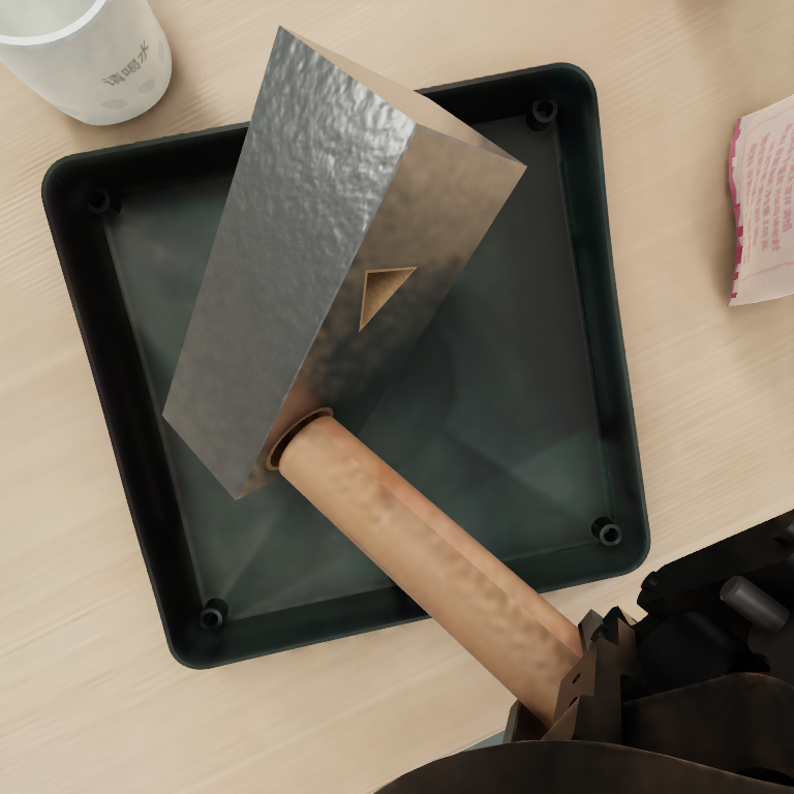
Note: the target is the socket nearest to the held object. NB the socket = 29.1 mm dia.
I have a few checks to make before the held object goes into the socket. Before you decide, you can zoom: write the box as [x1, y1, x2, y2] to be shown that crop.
[220, 310, 530, 620]
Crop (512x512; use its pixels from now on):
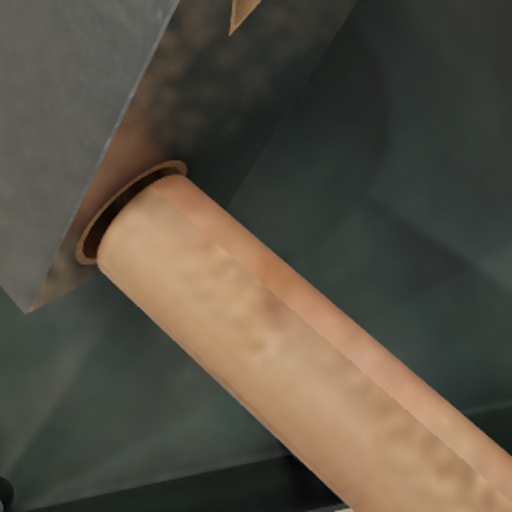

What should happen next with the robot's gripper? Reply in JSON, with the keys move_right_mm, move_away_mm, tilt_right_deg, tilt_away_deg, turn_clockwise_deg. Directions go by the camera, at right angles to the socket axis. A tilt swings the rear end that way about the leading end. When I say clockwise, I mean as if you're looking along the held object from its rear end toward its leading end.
{"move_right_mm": -0.1, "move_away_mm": 2.0, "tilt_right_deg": -4, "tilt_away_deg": 3, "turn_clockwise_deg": 0}
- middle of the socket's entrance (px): [133, 213]
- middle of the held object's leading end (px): [141, 221]
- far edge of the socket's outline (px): [147, 227]
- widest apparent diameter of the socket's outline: 128 px
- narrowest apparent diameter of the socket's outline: 42 px
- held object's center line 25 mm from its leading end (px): [220, 291]
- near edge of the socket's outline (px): [117, 196]
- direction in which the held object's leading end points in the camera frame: [-0.75, -0.59, 0.30]
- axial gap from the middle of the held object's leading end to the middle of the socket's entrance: 3.5 mm
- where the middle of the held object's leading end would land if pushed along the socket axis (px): [131, 210]
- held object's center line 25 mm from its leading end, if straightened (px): [215, 298]
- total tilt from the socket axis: 5°
